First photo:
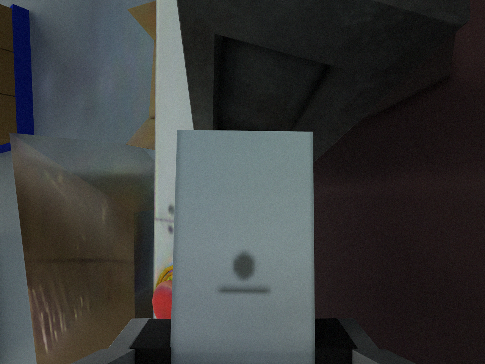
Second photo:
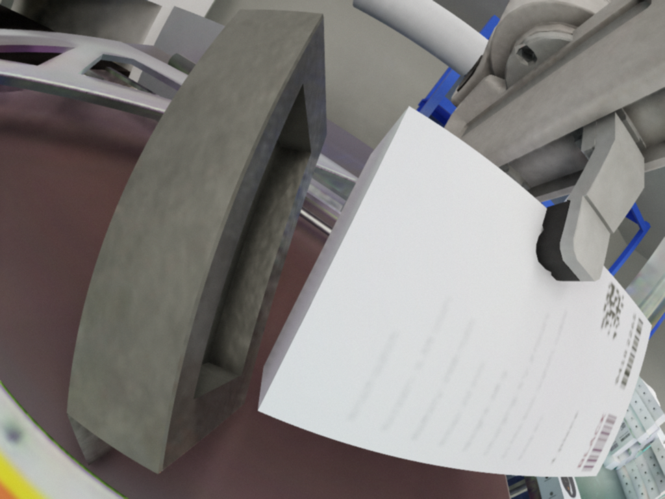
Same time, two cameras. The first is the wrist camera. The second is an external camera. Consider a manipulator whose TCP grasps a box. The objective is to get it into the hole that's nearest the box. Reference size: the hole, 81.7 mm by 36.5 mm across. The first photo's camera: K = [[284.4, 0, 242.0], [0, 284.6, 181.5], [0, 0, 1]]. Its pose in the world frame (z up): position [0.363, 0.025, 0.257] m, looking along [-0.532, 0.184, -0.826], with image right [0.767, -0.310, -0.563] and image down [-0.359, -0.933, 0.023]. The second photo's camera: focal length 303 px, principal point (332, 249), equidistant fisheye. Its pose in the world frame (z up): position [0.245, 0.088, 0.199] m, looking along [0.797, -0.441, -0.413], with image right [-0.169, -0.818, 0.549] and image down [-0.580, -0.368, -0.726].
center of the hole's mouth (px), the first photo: (256, 120)
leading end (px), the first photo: (243, 157)
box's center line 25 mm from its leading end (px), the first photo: (242, 222)
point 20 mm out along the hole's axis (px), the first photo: (245, 165)
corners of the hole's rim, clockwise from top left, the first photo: (214, 33), (344, 69), (276, 163), (212, 146)
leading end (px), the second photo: (327, 250)
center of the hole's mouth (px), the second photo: (264, 241)
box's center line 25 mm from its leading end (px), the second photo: (407, 292)
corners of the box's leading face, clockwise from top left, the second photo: (409, 106), (257, 410), (263, 366), (370, 154)
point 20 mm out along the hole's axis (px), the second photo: (334, 260)
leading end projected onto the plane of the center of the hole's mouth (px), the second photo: (264, 234)
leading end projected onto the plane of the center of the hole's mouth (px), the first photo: (252, 117)

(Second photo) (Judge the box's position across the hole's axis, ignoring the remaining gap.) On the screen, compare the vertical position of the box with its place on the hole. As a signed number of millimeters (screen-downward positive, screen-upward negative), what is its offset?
-2 mm

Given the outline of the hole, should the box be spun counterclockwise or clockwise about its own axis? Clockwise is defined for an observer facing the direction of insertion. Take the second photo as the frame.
clockwise

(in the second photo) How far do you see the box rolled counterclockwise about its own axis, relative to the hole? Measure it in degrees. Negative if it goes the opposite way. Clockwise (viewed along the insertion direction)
5

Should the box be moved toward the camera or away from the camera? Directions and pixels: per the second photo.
away from the camera

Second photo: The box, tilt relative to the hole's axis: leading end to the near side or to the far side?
near side

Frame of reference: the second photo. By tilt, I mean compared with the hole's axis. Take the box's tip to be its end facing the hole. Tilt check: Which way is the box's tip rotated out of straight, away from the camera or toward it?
The tip is rotated 11° toward the camera.

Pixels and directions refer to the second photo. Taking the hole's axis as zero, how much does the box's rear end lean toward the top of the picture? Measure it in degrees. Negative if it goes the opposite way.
-13

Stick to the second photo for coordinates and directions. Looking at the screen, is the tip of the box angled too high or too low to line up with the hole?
Too high

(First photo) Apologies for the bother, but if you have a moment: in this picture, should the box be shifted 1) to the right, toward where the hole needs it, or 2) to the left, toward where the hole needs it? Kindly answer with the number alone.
1
